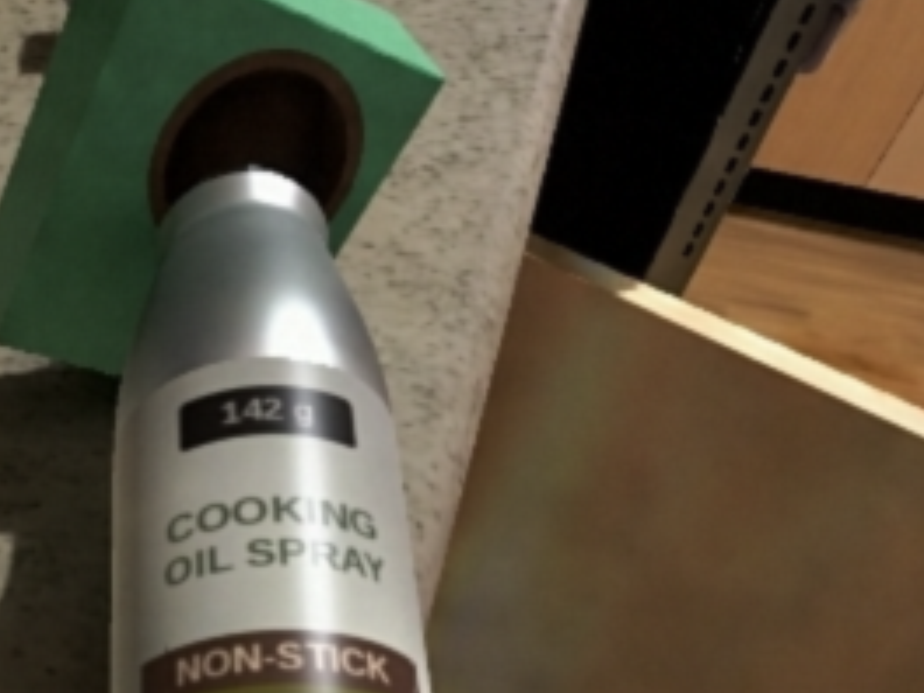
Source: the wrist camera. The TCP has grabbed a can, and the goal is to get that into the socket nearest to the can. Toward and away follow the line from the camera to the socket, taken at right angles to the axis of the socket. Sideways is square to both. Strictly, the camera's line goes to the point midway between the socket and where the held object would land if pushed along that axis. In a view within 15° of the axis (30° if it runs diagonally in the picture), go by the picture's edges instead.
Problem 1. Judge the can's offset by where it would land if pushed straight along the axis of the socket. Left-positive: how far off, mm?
7.4 mm
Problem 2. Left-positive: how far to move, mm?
-7.4 mm
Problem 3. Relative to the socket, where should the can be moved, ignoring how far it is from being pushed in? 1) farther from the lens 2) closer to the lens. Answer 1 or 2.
2
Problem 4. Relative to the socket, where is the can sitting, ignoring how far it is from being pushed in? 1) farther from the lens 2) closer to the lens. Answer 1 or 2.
1
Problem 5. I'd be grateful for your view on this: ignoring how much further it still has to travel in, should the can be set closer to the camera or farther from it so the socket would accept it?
closer
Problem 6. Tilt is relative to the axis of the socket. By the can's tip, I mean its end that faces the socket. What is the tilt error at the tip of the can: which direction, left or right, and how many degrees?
Right, 15.4°
